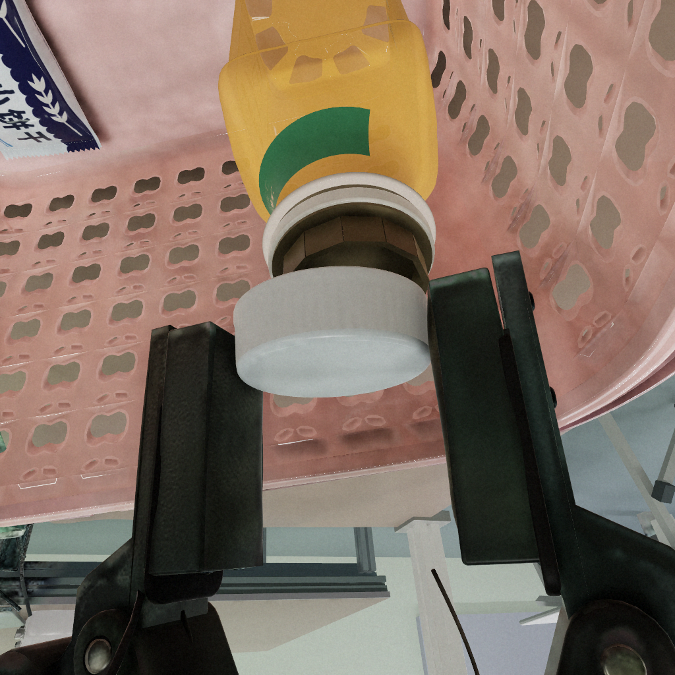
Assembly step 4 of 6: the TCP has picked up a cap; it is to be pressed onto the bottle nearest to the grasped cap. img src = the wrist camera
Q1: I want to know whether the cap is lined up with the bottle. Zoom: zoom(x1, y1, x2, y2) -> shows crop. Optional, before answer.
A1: zoom(120, 80, 520, 480)
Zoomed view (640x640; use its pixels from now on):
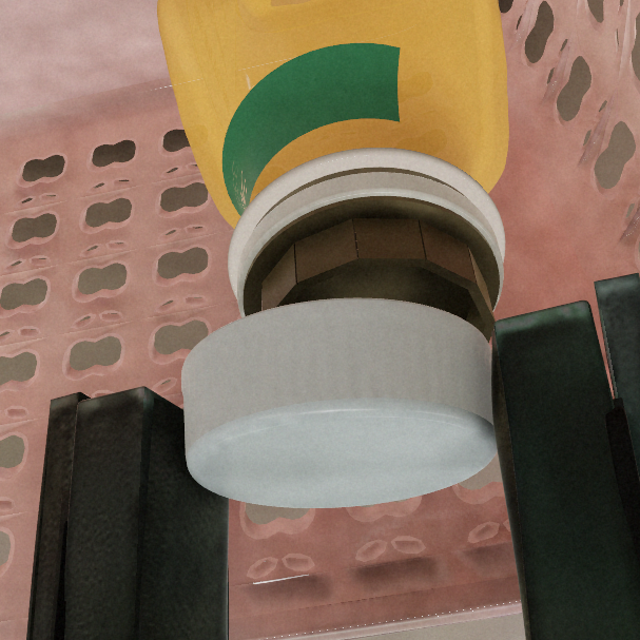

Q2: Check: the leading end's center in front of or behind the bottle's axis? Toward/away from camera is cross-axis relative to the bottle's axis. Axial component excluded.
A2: In front

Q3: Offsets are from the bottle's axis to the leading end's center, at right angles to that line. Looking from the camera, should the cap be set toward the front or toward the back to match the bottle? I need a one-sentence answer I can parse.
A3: It should be set toward the back.

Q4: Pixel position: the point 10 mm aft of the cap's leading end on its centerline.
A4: [342, 447]

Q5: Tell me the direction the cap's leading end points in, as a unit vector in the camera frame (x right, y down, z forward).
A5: [-0.07, -0.93, 0.37]

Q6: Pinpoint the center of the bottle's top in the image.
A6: [377, 343]

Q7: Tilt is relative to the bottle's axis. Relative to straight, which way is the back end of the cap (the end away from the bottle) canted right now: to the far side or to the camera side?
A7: Far side

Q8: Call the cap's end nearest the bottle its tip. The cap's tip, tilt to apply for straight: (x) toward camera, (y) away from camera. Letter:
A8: y

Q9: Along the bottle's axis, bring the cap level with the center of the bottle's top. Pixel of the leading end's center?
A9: [332, 315]

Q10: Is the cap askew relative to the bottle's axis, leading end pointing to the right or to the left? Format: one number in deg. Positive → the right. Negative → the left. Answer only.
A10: +1

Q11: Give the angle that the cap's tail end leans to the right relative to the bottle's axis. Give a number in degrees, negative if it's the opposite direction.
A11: -1

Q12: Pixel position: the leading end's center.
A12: [337, 373]
